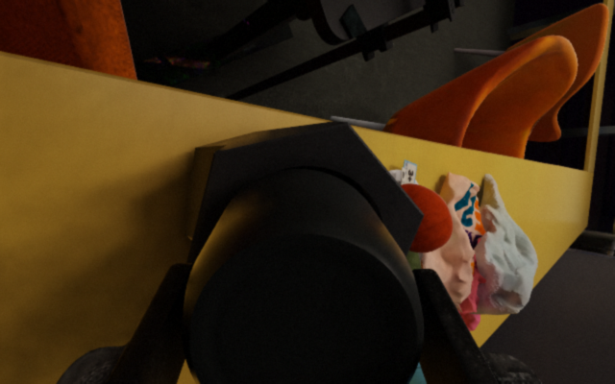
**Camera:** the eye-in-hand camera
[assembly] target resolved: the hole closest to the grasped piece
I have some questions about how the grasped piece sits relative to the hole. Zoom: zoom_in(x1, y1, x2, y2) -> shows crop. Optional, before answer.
zoom_in(140, 54, 470, 384)
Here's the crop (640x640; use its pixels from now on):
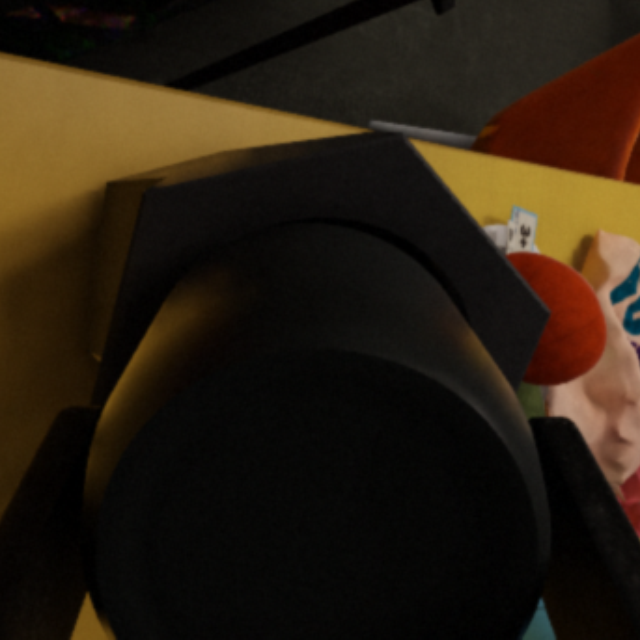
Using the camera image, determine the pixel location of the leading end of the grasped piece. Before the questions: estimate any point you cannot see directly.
[310, 383]
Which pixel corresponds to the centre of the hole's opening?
[323, 368]
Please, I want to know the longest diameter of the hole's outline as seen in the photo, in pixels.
312 px
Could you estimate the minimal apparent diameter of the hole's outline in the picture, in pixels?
279 px
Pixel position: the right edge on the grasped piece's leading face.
[471, 350]
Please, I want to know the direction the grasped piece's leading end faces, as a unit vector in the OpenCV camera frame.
[-0.03, -0.11, 0.99]
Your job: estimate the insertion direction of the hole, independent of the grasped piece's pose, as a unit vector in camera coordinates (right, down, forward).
[-0.10, -0.25, 0.96]
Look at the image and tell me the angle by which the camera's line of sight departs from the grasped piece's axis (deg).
17.9°
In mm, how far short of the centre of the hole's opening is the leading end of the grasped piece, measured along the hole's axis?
8.8 mm
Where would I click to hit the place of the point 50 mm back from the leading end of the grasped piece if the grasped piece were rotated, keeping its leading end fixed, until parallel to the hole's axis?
[335, 523]
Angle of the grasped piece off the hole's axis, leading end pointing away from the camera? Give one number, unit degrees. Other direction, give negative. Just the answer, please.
9.2
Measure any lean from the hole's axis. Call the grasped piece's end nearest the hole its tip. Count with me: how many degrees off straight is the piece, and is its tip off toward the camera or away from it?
9.2 degrees, away from the camera.
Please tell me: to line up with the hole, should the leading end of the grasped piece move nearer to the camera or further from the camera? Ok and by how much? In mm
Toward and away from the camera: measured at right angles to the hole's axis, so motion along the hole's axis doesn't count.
further, 0.9 mm
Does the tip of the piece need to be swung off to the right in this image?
No.
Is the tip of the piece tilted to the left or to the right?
The tip is tilted to the right.
